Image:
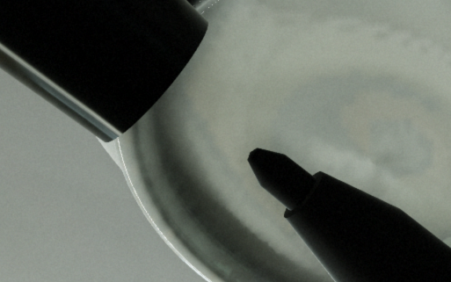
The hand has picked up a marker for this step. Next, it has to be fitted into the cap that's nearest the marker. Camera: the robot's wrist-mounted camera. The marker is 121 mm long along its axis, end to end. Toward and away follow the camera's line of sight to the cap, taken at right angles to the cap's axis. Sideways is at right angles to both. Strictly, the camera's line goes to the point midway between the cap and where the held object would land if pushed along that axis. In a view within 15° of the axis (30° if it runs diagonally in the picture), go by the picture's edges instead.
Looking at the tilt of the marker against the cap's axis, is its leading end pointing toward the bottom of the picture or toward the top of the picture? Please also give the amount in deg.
Down, 1°
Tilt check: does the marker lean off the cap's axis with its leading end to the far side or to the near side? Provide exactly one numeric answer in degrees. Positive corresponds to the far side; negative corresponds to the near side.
7
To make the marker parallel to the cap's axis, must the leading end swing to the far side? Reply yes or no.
No
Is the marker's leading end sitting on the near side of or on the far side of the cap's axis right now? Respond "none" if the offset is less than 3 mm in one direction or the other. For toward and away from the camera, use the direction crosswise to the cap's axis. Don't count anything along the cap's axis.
Near side
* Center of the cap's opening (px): (154, 80)
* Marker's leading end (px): (250, 152)
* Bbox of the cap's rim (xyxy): [109, 27, 201, 134]
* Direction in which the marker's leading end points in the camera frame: [-0.71, -0.58, -0.39]
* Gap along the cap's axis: 10.6 mm
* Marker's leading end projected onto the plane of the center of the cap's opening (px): (164, 81)
